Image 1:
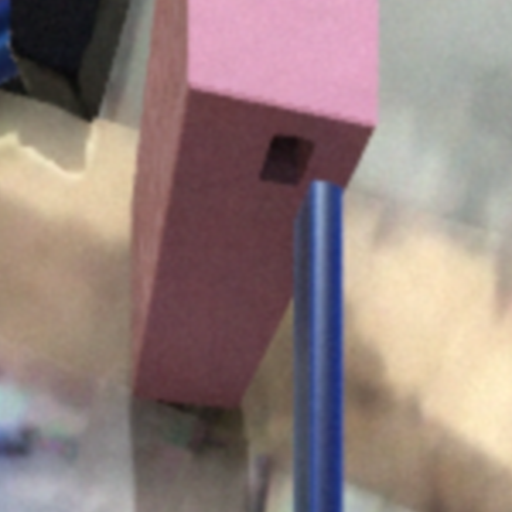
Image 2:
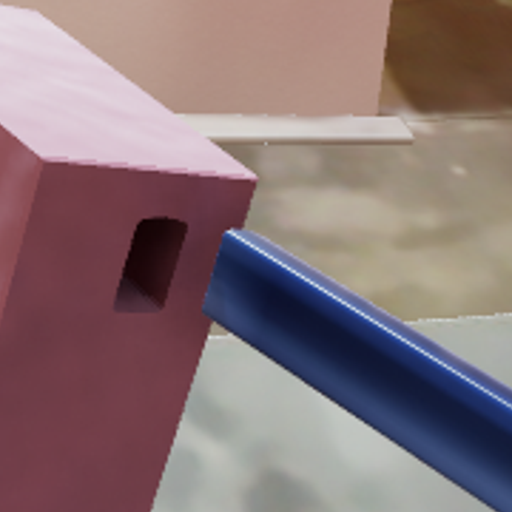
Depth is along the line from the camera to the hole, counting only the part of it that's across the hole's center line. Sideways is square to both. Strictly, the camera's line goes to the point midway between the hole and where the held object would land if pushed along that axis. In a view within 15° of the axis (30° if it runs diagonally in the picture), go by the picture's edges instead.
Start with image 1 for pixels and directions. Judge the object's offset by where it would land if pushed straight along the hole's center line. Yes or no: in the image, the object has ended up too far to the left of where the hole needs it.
No

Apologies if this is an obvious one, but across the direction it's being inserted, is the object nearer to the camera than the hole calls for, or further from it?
nearer

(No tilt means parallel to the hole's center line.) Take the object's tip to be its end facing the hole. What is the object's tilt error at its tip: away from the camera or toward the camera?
The tip is off by 6° away from the camera.

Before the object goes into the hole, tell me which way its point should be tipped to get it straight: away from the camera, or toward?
Toward
